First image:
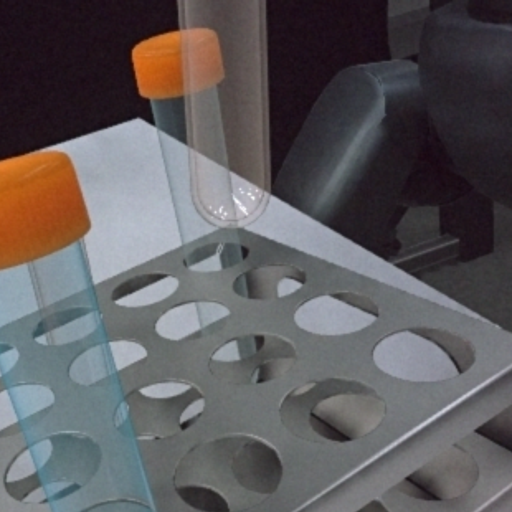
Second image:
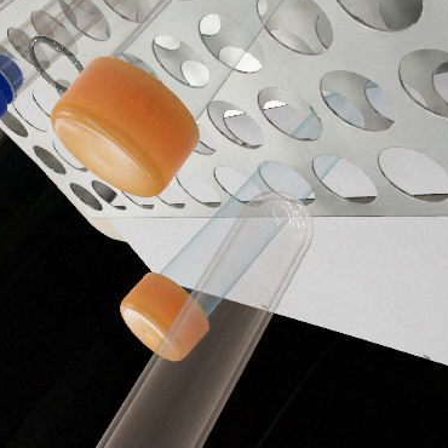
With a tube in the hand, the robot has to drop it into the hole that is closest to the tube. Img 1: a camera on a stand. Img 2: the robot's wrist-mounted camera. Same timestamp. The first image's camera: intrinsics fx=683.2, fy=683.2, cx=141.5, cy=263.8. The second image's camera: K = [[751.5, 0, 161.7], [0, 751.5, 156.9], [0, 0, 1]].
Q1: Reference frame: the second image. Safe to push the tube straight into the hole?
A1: Not yet. Tilt the tube's tail end 3 deg left and 8 deg to the far side, pivoting on its leading end. Then guide it straight in.

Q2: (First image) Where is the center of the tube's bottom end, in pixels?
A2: [232, 227]

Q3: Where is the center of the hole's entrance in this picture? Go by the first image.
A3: [252, 357]

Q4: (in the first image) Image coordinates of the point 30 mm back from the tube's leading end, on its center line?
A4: [224, 66]

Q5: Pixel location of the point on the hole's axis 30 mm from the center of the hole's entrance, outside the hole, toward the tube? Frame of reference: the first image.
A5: [230, 228]

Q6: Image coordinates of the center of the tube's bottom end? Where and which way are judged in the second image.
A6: [290, 201]

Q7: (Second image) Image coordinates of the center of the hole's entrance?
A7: [357, 101]

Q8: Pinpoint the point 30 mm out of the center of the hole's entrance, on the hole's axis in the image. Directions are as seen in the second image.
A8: [289, 202]

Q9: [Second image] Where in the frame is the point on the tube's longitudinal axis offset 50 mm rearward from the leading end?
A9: [169, 413]

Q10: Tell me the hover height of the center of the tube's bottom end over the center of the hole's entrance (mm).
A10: 29.9 mm

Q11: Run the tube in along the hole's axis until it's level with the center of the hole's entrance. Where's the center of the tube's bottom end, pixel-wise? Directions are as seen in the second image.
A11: [358, 100]

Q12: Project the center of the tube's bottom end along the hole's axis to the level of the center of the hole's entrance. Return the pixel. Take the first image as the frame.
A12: [254, 355]
